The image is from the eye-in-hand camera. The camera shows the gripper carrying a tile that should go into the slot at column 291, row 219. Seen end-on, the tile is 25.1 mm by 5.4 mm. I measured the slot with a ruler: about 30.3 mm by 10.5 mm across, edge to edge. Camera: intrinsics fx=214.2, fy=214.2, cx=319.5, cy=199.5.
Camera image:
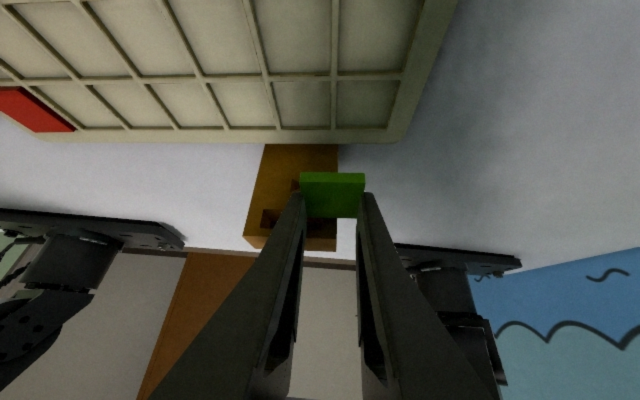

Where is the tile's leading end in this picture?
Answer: (331, 213)
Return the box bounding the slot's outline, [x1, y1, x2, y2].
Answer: [259, 209, 322, 230]
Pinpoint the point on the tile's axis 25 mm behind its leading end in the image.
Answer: (332, 177)
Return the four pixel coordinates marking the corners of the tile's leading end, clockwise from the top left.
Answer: (305, 208), (357, 209), (358, 218), (304, 217)
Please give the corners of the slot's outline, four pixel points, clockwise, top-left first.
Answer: (263, 209), (322, 210), (321, 230), (259, 228)
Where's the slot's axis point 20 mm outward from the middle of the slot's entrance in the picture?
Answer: (283, 198)
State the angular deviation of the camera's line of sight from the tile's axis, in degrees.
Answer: 34°
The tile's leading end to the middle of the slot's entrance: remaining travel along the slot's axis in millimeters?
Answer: 4.0 mm
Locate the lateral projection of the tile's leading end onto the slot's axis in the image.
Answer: (289, 215)
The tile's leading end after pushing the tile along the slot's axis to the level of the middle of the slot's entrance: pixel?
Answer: (331, 217)
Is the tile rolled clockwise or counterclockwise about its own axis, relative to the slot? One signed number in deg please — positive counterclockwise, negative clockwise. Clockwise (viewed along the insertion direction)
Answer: +1
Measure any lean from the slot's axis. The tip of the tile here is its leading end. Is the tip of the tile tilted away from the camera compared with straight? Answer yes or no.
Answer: no
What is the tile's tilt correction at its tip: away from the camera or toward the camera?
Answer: The tip needs 7° away from the camera.
